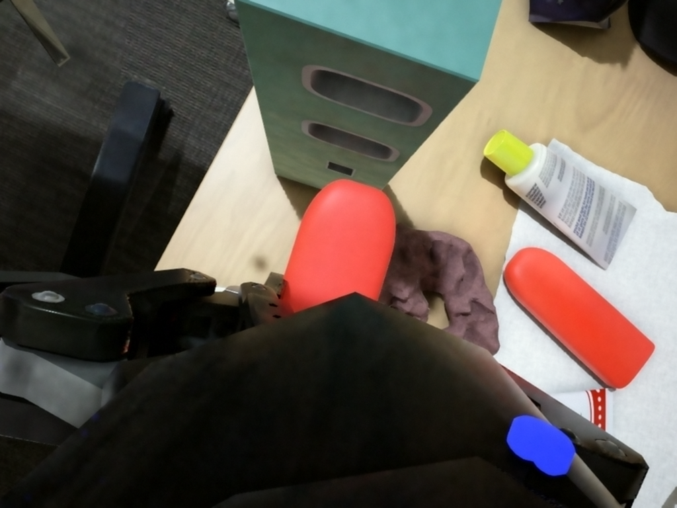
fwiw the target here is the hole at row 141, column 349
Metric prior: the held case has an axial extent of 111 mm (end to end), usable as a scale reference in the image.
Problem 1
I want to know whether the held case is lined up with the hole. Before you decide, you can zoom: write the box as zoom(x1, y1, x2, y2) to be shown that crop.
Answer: zoom(220, 70, 500, 350)
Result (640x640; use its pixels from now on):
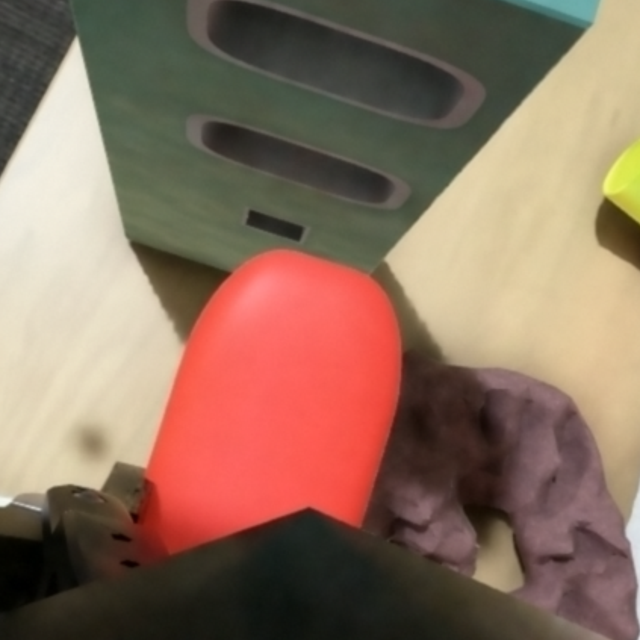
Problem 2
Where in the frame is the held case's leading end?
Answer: (326, 261)
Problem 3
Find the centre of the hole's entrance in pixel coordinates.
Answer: (296, 164)
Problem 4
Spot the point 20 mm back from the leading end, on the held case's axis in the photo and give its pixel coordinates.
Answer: (292, 370)
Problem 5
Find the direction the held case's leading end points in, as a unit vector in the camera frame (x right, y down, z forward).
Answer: [0.29, -0.95, -0.14]
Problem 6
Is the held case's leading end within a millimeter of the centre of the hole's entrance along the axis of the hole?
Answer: no
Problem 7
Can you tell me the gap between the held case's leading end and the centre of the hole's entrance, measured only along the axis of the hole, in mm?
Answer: 20.2
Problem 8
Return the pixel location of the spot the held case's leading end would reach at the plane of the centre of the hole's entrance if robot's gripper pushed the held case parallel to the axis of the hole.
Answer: (358, 154)
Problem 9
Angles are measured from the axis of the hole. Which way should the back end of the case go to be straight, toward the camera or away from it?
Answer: Toward the camera, by 13°.
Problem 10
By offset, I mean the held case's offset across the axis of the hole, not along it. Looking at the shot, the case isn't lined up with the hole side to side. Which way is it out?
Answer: Right
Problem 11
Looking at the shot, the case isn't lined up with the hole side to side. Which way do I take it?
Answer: Left
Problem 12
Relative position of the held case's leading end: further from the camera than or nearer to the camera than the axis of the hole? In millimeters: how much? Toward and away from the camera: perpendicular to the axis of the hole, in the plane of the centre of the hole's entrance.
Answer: 14.2 mm nearer
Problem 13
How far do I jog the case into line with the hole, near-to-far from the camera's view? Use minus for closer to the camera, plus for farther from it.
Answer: +14.2 mm
